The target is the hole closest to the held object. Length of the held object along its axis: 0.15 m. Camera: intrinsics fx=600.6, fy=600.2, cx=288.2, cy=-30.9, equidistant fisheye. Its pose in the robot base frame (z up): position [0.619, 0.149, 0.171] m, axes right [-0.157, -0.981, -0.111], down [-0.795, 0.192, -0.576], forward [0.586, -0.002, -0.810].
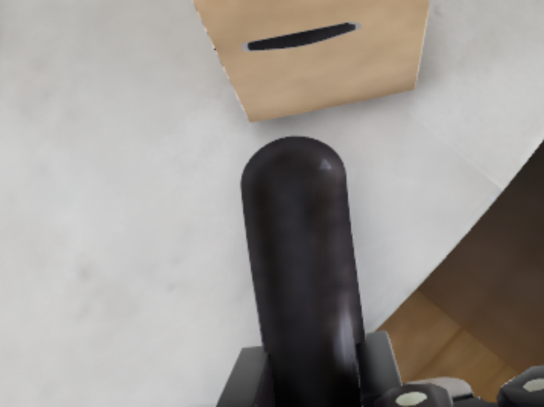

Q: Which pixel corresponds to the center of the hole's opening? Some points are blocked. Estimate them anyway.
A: [302, 38]

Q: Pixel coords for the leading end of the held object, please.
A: [287, 138]

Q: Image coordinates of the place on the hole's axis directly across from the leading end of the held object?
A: [316, 110]

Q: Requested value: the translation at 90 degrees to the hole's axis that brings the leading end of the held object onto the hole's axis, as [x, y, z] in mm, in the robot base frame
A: [0.0, -8.3, 14.8]

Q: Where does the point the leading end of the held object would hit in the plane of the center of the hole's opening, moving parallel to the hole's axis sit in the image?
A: [276, 72]

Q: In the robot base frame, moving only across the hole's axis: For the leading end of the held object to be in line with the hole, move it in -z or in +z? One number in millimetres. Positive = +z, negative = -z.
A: 14.8

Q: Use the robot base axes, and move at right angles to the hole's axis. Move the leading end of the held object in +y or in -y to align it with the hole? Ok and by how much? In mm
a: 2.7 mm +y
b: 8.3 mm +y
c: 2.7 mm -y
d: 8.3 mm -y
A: d

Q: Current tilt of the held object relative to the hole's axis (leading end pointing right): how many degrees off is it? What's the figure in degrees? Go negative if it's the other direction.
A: 1

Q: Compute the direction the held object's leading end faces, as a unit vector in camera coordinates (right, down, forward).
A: [-0.13, -0.75, 0.65]

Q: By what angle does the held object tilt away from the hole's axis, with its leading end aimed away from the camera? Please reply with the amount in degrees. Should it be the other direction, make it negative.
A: 4

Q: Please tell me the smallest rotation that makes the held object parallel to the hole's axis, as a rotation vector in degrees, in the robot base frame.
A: [0, -4, 1]

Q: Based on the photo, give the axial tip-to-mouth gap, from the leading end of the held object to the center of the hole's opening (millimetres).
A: 18.7 mm

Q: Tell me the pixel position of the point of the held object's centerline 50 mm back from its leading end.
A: [318, 340]

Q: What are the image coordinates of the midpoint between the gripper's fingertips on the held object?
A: [321, 379]

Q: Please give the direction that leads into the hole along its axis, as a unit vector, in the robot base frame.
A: [1.00, 0.00, 0.00]

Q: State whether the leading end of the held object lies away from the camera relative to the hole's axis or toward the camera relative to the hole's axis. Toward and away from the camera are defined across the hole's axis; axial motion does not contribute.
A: Away

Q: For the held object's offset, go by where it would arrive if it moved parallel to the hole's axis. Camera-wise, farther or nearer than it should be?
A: Farther
